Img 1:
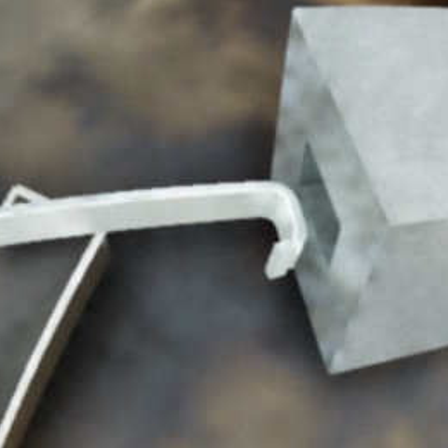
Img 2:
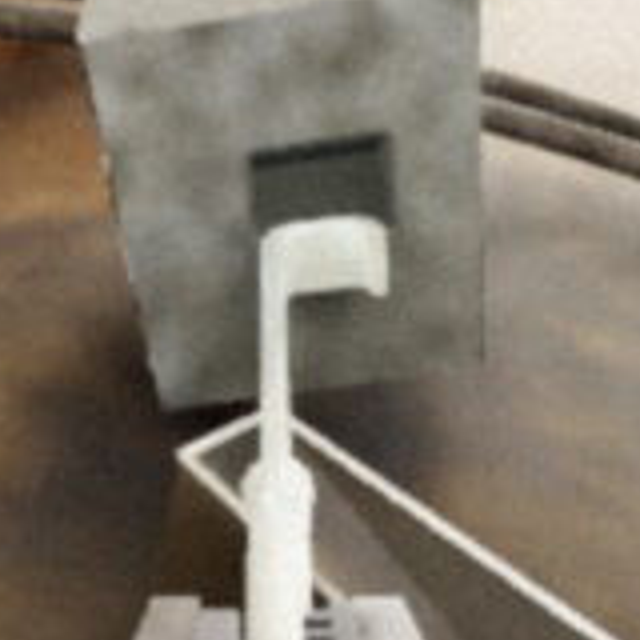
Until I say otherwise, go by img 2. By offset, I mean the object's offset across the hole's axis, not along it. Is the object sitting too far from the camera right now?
Yes

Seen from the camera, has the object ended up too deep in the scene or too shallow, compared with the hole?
Too deep

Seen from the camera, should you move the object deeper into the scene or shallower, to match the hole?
Shallower

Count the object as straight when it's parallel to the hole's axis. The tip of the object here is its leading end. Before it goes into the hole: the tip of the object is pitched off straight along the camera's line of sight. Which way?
Away from the lens

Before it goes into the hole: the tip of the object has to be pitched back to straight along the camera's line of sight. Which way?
Toward the lens
